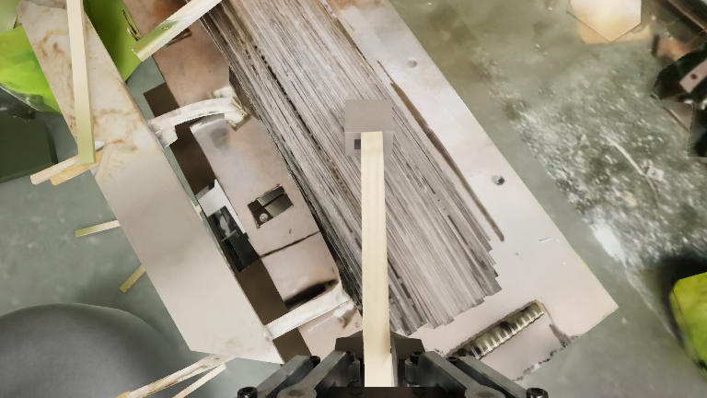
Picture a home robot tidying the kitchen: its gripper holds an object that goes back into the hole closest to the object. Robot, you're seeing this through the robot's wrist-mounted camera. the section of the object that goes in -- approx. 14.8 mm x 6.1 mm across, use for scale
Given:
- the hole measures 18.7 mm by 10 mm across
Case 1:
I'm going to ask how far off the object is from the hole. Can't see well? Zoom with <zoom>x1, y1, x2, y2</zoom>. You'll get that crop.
<zoom>310, 80, 430, 200</zoom>
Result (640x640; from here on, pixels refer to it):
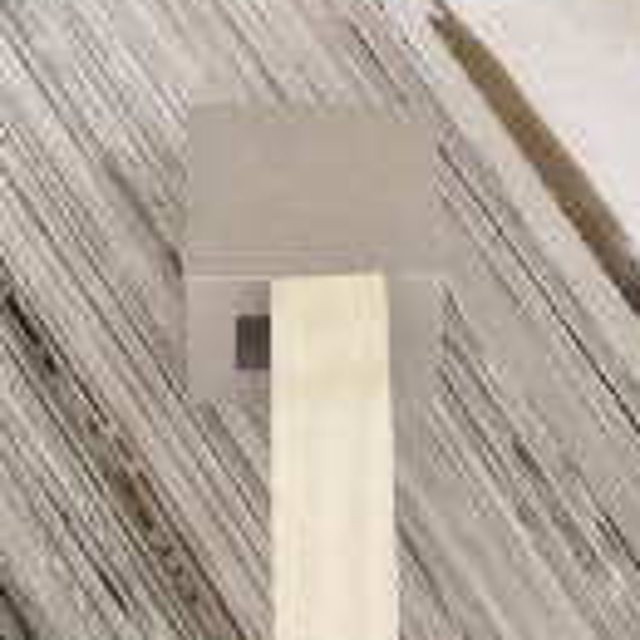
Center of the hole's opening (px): (304, 343)
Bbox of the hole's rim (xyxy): [232, 315, 376, 371]
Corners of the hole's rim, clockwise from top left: (232, 316), (376, 315), (374, 369), (234, 371)
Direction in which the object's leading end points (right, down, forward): [0.00, -0.90, 0.43]
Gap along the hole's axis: 2.9 mm
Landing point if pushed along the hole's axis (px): (328, 273)
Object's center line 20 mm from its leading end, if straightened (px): (332, 404)
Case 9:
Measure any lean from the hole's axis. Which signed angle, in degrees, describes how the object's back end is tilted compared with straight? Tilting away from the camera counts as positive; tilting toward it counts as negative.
+12°
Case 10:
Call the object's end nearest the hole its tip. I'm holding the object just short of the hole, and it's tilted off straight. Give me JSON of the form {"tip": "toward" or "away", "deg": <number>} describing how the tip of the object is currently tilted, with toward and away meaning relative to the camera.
{"tip": "toward", "deg": 12}
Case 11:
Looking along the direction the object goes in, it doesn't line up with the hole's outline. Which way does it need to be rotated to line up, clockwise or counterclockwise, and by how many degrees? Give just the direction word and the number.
clockwise 7
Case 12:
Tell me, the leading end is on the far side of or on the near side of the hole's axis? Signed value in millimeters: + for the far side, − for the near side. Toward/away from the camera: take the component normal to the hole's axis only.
-12.2
